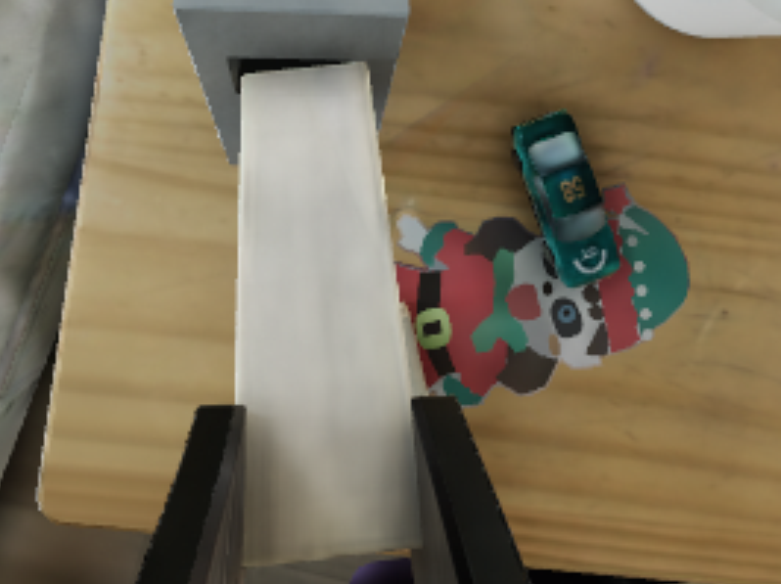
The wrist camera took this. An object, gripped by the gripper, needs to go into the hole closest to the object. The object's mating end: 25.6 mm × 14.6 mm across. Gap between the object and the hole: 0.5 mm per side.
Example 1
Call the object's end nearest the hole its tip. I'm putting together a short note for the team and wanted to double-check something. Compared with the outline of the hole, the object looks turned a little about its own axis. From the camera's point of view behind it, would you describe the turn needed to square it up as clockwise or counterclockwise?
Clockwise

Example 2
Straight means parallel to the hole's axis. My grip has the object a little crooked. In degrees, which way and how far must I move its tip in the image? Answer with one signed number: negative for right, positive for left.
-4.6°

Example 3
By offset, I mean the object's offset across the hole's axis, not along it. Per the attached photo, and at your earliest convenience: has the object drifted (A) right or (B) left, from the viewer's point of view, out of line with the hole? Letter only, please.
A

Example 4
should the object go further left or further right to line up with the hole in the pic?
further left

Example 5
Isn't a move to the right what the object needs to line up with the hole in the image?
No

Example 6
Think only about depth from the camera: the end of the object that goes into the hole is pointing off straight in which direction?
Away from the camera

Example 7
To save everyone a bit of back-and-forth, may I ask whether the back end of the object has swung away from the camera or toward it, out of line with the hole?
Toward

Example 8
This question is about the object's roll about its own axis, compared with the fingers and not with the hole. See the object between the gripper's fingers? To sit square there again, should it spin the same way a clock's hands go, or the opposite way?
It should spin the same way as a clock's hands, by 5.4°.

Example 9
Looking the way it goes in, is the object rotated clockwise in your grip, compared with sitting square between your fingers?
No

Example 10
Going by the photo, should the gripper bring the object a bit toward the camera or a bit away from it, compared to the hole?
A bit away from the camera, 3.1 mm.

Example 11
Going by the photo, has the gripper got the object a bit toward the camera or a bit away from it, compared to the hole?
A bit toward the camera, 3.1 mm.
